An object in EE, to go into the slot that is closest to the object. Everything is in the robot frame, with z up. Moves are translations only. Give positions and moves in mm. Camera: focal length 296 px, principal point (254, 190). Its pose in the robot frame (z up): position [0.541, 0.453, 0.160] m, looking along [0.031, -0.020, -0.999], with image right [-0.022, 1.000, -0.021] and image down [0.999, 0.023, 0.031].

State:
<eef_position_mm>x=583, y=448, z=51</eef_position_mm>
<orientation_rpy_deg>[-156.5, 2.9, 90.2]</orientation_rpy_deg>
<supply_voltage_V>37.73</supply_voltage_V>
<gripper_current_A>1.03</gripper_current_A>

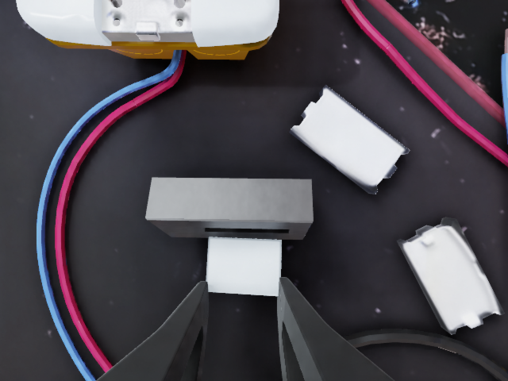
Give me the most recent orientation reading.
[-156.5, 2.9, 90.2]

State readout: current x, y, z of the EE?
x=583, y=448, z=51
